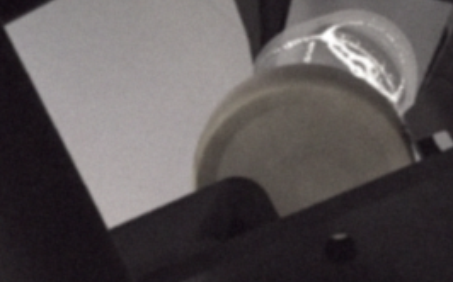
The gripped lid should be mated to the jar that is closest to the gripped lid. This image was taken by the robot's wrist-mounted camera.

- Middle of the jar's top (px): [314, 121]
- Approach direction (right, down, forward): [0.25, -0.37, 0.90]
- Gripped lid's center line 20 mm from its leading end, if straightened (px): [289, 193]
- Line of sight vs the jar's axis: 24°
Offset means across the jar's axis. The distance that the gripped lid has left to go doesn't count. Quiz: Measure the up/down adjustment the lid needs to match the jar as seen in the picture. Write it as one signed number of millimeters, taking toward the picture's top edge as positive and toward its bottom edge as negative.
+9.9 mm
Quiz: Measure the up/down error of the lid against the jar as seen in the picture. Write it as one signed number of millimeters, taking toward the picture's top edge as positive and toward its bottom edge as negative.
-9.9 mm
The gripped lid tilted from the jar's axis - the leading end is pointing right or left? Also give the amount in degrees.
Left, 16°
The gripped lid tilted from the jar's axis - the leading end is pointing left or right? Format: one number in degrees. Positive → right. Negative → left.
-16
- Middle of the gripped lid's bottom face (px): [305, 170]
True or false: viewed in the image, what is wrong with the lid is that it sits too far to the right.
True
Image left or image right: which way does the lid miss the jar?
Image right
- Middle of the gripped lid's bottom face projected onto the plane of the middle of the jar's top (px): [324, 142]
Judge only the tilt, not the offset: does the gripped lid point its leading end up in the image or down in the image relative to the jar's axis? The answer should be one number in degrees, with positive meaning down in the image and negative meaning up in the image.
2
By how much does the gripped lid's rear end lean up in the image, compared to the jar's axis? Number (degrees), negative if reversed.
2
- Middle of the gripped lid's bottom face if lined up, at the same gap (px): [293, 145]
